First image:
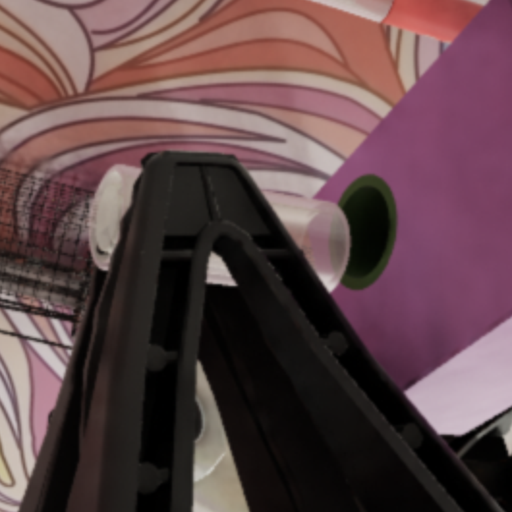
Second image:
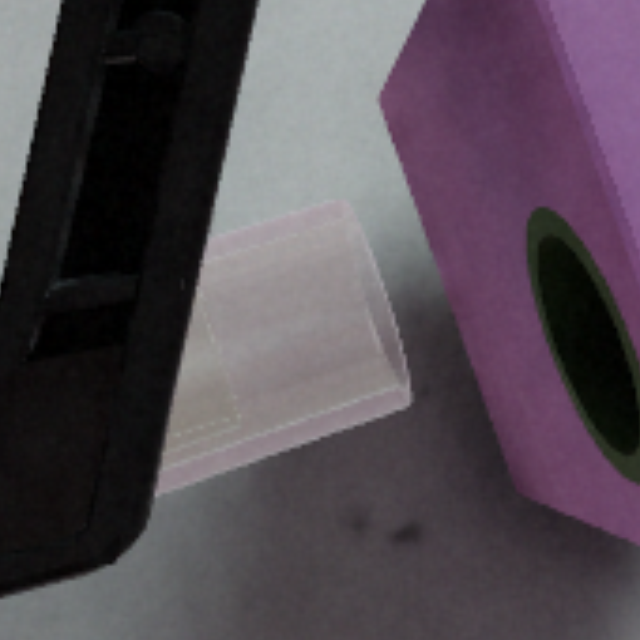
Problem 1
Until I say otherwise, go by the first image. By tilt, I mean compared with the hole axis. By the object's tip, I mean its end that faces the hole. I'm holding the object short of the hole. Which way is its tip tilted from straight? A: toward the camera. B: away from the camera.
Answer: B
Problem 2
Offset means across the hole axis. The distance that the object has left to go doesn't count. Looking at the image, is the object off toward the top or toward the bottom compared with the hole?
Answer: It's off toward the bottom of the image.
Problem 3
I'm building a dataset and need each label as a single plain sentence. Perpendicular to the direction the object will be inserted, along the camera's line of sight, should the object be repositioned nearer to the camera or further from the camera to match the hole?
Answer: It should be repositioned further from the camera.
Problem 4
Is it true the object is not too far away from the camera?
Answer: Yes
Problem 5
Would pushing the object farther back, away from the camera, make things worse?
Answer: No
